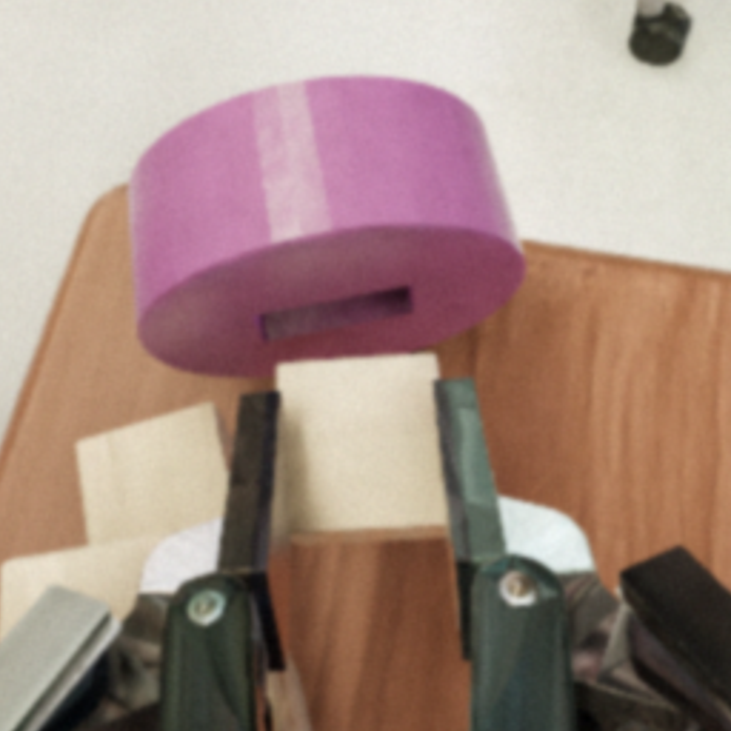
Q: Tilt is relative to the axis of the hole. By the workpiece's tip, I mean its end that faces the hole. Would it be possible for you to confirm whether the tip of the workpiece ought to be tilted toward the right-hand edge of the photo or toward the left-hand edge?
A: It ought to be tilted toward the left-hand edge.
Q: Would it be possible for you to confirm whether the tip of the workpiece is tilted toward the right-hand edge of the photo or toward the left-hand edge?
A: It is tilted toward the right-hand edge.
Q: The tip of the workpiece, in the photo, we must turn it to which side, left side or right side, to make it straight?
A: left
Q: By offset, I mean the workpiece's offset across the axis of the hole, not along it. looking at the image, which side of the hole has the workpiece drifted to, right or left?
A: right
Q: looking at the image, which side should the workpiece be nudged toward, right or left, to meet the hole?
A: left
